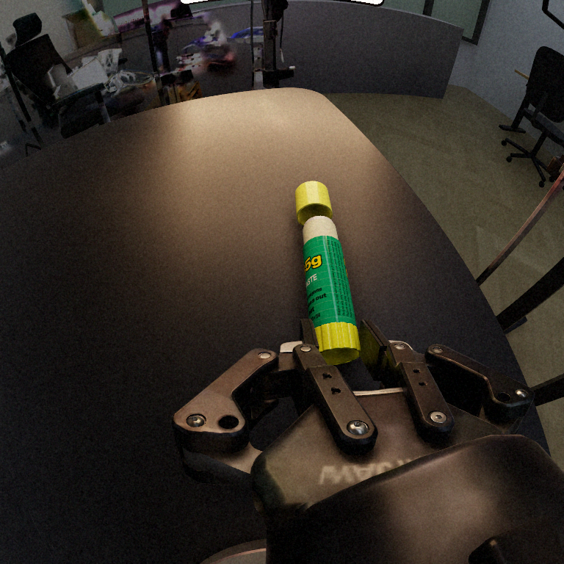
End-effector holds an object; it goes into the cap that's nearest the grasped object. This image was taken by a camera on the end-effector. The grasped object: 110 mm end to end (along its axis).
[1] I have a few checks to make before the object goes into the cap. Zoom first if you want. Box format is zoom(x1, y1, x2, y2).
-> zoom(210, 170, 380, 340)
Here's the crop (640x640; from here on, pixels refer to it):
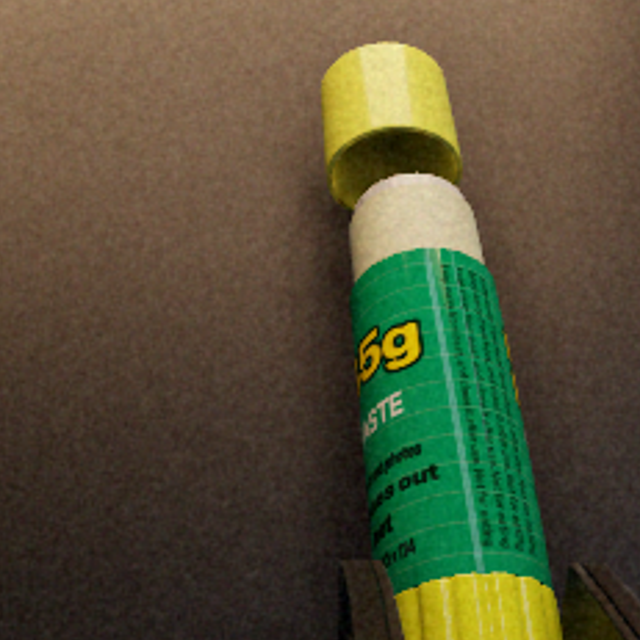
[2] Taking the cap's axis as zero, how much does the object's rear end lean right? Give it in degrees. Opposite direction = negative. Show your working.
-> Leading end at [409, 214]
50 mm back along its center line: [438, 400]
If it were straight, that would be at [434, 409]
The difference has a component of 4.7 px right
At about 5.32 px/mm, that's 4.7 / 5.32 = 0.9 mm
Its rear end leans asin(0.9 / 50) = 1° that way, so its leading end points left
=> 1
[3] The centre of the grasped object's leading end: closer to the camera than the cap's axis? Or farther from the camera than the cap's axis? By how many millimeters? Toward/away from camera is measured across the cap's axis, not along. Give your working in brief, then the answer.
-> Leading end at [409, 214], cap at [394, 176]
Gap along the axis ≈ 9.8 mm
Pushed straight in, it lands at [405, 181]
Its miss has a component of 6.9 px farther from the camera
Scale that way ≈ 3.13 px/mm
Offset = 6.9 / 3.13 = 2.2 mm
=> 2.2 mm farther
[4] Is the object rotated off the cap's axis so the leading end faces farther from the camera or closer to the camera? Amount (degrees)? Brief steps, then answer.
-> If it were straight, the object would be seen about 48° from end-on
It's seen about 44° from end-on
Its rear end leans 48 - 44 = 4° closer to the camera, so its leading end points farther from the camera
=> 4° farther
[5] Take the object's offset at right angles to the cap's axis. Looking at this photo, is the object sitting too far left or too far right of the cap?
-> It's sitting too far right.
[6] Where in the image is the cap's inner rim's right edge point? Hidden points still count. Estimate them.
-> [457, 168]
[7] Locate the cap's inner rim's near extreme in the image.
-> [388, 130]
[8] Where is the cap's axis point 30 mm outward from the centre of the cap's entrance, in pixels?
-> [407, 280]
